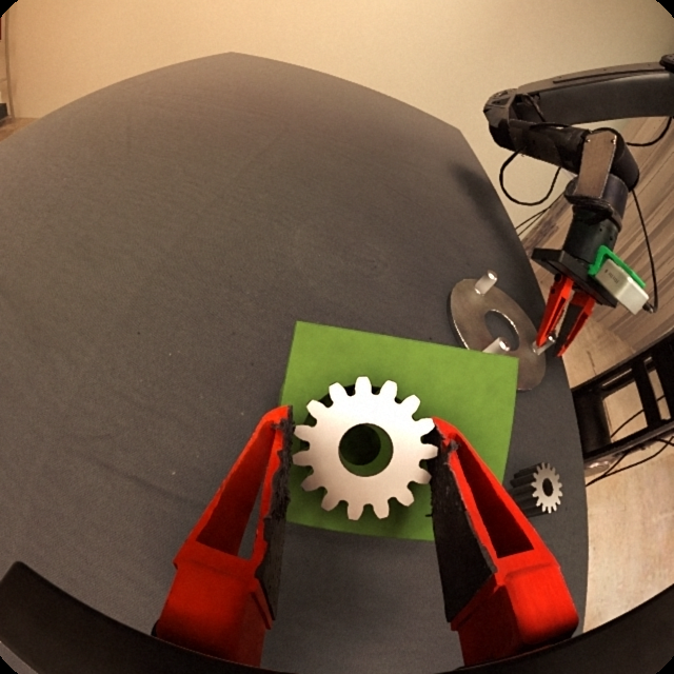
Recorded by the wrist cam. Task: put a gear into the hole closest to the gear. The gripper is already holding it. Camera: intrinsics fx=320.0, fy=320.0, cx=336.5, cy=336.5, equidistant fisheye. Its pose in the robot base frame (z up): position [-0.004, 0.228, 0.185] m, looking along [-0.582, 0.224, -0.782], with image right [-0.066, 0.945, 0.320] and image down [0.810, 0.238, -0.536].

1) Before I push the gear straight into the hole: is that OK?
No. Swing the gear's tail end 4° down in the image, pivoting on its leading end. Then push it straight in.

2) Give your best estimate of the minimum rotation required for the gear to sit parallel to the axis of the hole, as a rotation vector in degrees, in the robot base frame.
[1, 4, 1]

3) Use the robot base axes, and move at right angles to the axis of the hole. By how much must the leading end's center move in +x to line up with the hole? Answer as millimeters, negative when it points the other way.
-0.3

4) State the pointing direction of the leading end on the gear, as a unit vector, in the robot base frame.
[-0.33, 0.29, -0.90]

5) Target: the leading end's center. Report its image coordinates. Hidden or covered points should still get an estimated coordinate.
[360, 445]

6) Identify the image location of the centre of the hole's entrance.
[359, 443]

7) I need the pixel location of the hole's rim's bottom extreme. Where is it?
[359, 500]

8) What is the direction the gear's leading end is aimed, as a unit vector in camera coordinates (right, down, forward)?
[0.01, 0.28, 0.96]

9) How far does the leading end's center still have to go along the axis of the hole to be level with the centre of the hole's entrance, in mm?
Can't tell exactly from nearly end-on: probably 0 to 5 mm. A look from the side would settle it.

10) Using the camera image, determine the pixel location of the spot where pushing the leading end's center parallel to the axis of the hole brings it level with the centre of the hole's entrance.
[359, 444]

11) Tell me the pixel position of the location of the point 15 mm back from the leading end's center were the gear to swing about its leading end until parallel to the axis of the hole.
[362, 451]

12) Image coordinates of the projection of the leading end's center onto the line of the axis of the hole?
[359, 444]

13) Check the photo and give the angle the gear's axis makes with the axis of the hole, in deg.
4
